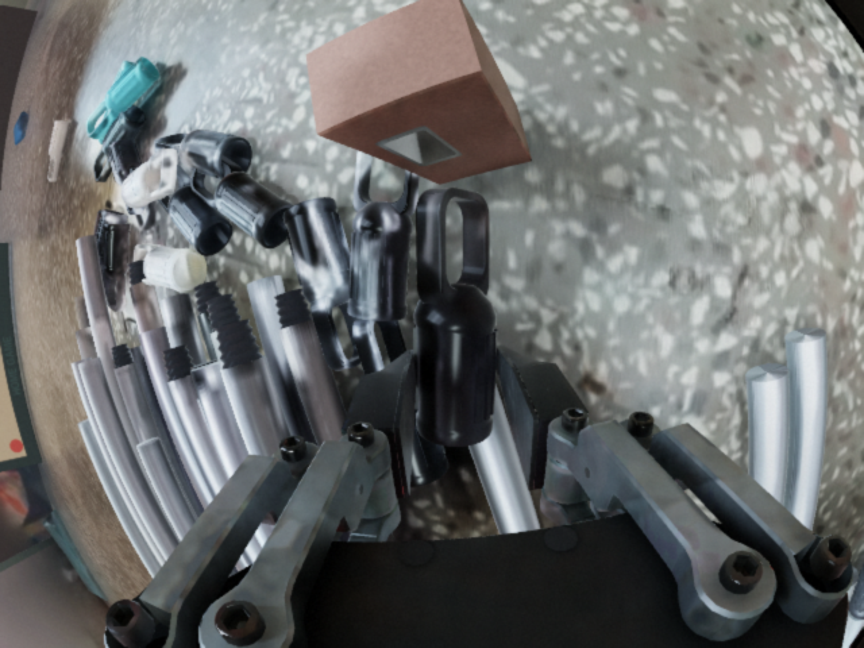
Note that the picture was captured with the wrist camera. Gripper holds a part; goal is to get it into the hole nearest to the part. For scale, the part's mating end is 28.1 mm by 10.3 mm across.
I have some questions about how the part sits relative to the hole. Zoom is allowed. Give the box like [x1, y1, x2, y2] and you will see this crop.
[190, 10, 650, 470]
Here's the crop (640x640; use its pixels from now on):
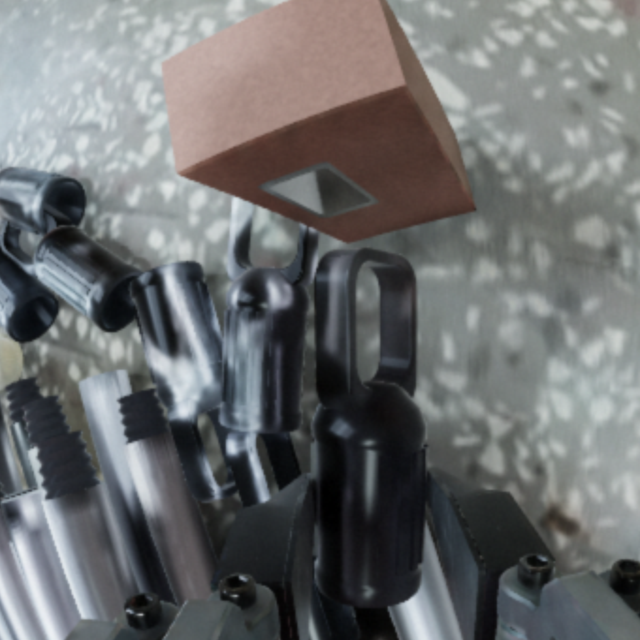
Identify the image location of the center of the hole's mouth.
(324, 194)
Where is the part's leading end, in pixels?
(368, 251)
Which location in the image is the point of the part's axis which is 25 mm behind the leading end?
(366, 358)
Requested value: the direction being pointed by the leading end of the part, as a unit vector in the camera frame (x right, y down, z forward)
[0.02, -0.98, -0.22]
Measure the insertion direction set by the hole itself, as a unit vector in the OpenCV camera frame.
[-0.20, -0.97, -0.11]
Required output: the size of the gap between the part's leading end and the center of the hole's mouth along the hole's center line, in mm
15.5
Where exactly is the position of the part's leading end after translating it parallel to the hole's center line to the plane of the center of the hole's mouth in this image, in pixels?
(355, 190)
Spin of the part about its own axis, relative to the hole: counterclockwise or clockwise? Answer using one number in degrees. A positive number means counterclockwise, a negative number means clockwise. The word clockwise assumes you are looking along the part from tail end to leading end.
+18
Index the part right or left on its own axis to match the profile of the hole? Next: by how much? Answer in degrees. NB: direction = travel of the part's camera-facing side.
18° right
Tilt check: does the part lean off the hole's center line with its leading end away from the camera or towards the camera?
towards
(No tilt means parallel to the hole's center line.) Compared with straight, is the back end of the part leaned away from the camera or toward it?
Away from the camera
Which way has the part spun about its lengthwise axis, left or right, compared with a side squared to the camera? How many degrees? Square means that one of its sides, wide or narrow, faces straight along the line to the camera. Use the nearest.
35° left
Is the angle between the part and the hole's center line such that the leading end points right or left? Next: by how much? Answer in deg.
13° right
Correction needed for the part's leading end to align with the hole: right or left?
left
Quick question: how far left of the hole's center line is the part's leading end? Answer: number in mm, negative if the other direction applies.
-7.1
